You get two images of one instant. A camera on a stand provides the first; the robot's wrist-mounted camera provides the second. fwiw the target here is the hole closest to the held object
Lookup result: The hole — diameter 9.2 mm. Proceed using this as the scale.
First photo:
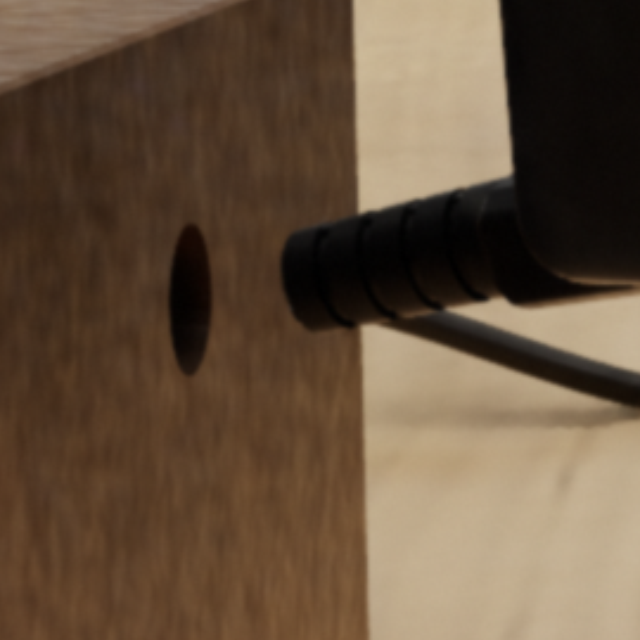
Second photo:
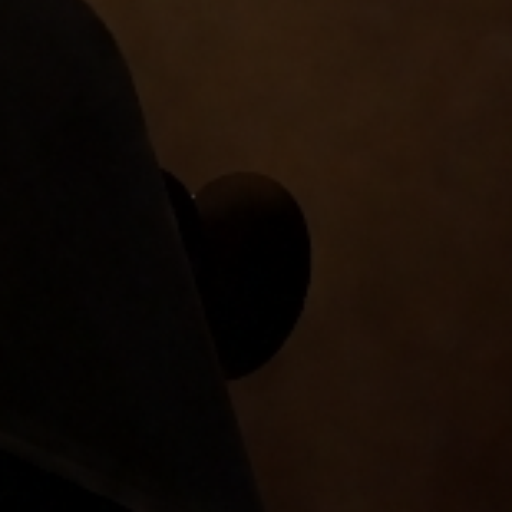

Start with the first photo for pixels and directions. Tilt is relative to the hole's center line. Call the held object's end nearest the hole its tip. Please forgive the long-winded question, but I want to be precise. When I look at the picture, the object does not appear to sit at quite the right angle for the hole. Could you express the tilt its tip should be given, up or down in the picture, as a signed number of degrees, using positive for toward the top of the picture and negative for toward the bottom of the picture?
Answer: +12°
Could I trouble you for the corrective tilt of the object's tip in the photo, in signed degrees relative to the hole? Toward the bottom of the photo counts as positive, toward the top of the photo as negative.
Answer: -12°
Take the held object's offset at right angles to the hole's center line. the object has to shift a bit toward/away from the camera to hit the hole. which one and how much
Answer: away, 2.4 mm
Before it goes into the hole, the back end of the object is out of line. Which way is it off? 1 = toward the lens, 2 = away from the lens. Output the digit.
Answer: 1
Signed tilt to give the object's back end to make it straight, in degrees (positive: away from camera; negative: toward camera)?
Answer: +14°
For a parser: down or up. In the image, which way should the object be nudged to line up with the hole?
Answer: down
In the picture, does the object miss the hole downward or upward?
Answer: It misses upward in the picture.
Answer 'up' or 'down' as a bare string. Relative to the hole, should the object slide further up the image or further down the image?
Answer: down
